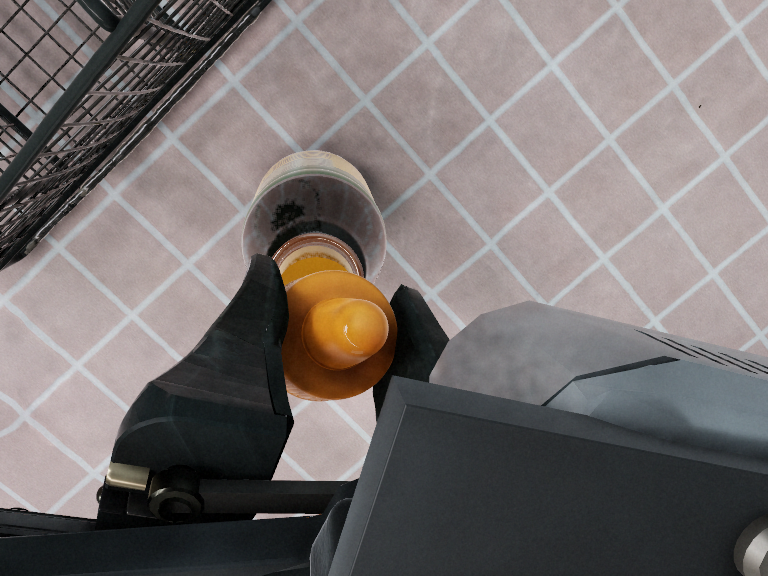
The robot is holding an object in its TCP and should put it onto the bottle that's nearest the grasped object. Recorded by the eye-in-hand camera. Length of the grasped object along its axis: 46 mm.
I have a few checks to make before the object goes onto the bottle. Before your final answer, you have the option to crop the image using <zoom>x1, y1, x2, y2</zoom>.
<zoom>60, 176, 460, 576</zoom>
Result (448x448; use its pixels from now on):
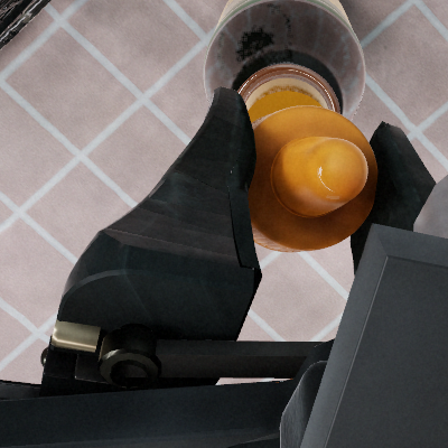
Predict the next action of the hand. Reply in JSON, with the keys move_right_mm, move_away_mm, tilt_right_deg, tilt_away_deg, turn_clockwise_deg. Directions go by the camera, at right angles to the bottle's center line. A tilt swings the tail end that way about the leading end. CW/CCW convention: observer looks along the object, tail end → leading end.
{"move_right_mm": -0.7, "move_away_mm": 1.7, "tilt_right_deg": -11, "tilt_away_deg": 22, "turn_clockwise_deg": 0}
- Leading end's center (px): (290,181)
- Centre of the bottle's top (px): (286,136)
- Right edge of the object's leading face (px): (358,179)
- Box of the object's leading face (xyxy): [220, 111, 358, 252]
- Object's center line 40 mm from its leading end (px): (333,171)
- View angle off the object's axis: 11 degrees
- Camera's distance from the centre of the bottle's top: 23.3 cm
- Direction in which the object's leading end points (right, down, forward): [-0.27, 0.11, 0.96]
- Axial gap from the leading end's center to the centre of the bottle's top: 39 mm
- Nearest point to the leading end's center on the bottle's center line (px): (288,188)
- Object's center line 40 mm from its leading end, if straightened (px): (293,258)
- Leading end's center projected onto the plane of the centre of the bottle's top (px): (289,130)
